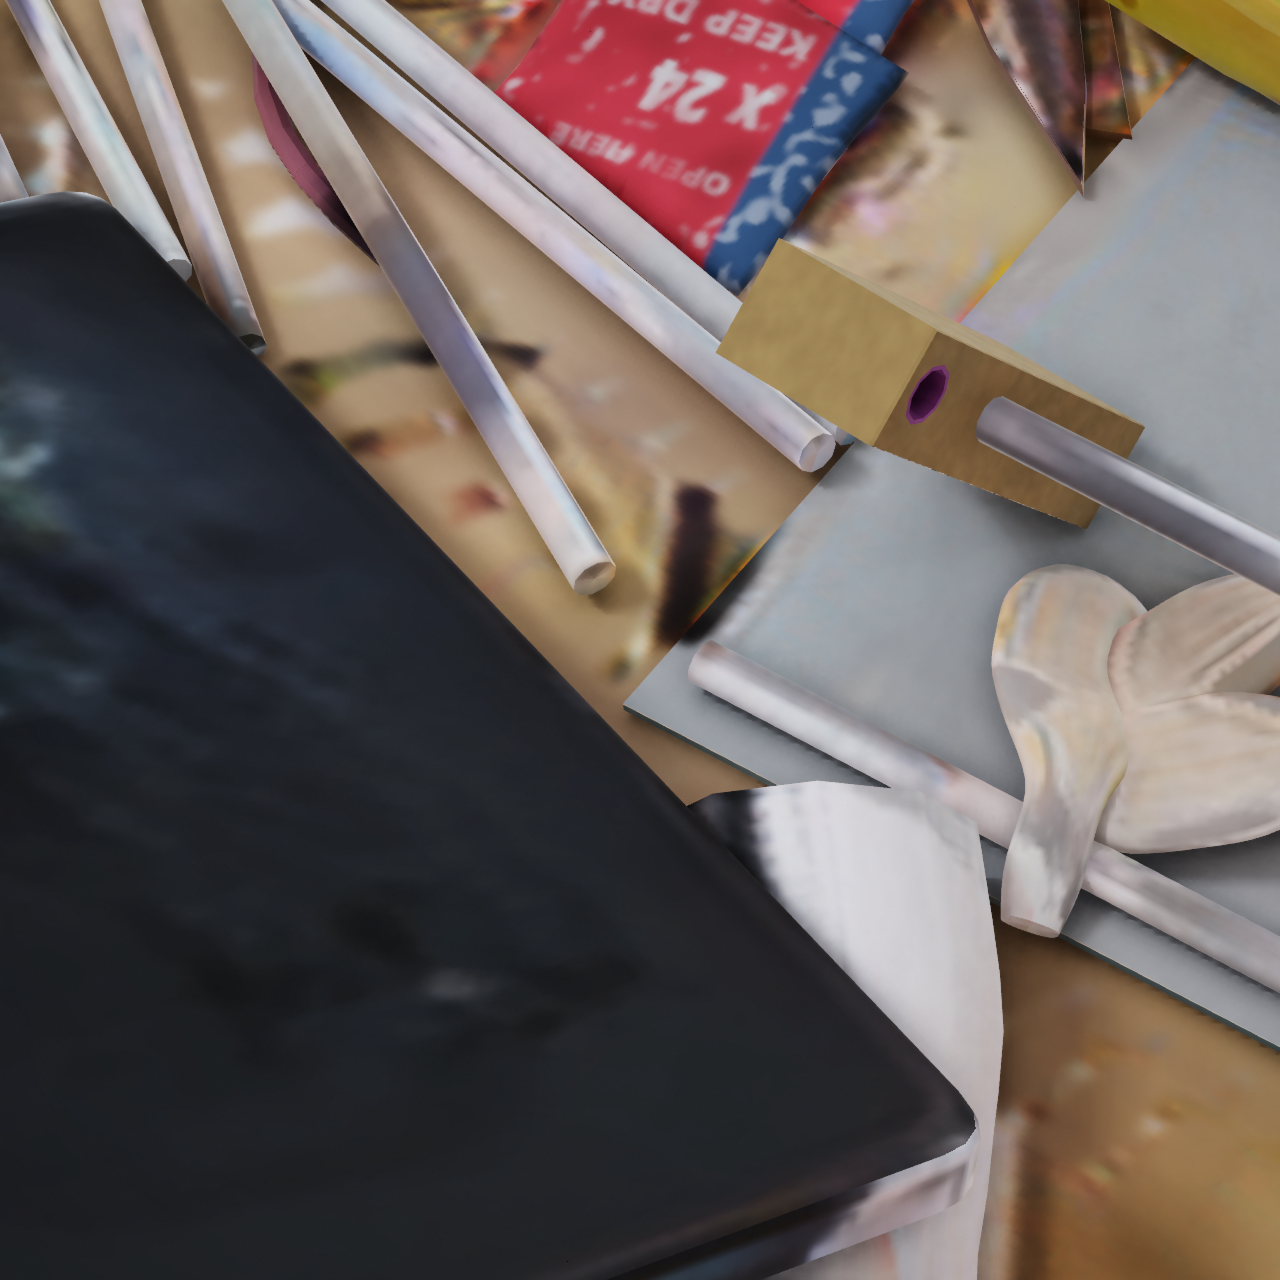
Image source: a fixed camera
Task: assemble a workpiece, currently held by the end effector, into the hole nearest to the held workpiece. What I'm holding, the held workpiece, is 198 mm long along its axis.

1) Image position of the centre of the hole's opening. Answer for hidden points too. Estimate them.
(927, 394)
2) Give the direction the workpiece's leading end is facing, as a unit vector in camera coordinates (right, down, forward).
[-0.75, -0.43, 0.50]
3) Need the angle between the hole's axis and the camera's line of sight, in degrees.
64
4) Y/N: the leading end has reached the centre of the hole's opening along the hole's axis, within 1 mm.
no
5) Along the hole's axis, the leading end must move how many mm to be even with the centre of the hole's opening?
11.0 mm
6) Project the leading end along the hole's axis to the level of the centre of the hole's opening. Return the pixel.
(928, 382)
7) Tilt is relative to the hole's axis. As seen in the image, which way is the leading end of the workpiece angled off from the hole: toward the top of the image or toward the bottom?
bottom
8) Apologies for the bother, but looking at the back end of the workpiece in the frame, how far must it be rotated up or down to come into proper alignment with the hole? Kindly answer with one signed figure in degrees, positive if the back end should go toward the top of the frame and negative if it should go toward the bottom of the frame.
-3°
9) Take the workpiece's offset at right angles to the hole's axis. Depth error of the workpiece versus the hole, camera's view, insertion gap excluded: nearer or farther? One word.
nearer
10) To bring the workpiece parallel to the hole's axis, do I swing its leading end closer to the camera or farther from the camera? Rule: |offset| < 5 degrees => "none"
none
